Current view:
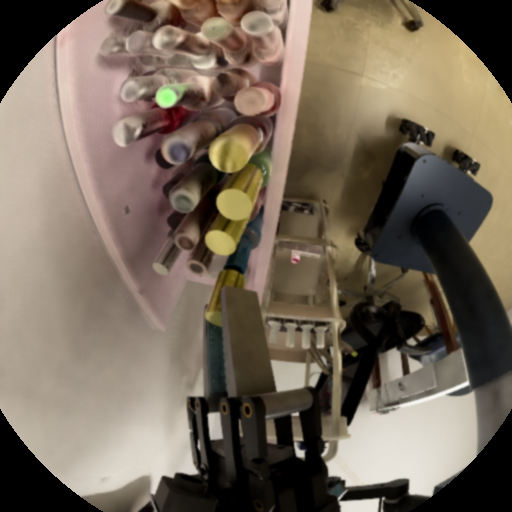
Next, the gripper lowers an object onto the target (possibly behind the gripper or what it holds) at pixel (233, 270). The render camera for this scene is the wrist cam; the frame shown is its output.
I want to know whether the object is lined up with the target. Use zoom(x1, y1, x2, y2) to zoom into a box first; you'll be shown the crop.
zoom(180, 250, 280, 350)
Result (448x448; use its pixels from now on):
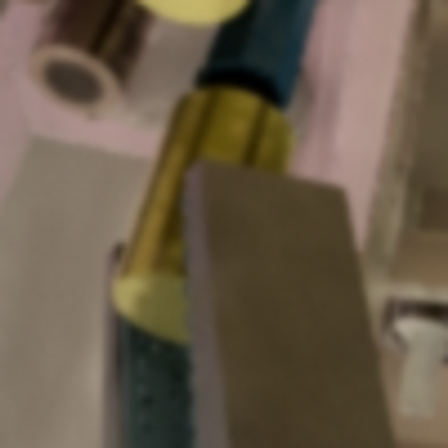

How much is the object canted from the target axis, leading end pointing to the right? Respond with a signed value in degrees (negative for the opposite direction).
-1

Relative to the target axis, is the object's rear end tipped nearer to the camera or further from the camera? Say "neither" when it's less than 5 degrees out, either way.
neither

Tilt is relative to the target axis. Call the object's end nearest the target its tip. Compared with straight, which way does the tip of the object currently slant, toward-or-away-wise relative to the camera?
Away from the camera

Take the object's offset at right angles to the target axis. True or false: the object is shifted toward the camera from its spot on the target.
False

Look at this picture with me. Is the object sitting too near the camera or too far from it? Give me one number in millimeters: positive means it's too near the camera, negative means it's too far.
-5.3 mm

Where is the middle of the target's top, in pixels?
[241, 93]

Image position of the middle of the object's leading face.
[231, 130]

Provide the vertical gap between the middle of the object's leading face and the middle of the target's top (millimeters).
3.7

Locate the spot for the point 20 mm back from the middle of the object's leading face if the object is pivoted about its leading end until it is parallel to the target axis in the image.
[201, 232]

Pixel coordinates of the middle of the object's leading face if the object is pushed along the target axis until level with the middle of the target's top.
[237, 113]

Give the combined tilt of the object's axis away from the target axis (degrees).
3
